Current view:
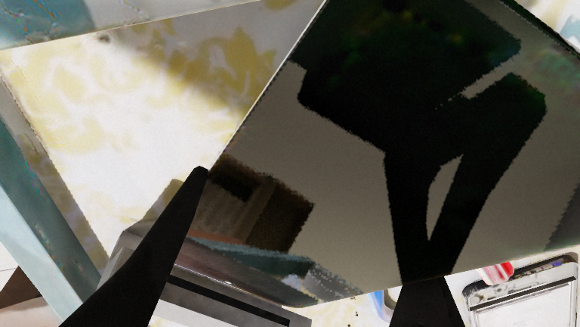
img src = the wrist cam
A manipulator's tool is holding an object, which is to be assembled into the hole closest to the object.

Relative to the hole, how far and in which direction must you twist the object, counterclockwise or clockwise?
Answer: Twist it 2° counterclockwise.

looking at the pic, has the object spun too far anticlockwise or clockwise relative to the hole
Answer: clockwise

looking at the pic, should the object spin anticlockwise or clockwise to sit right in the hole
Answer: anticlockwise

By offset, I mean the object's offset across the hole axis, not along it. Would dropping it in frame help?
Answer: Yes

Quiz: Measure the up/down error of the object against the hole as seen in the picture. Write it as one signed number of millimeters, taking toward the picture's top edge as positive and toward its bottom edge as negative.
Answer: +7.3 mm

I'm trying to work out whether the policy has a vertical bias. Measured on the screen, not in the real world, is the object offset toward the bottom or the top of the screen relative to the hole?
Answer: Top

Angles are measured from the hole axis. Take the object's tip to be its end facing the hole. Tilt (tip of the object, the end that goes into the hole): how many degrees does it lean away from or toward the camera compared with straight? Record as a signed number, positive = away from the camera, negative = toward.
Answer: 9°
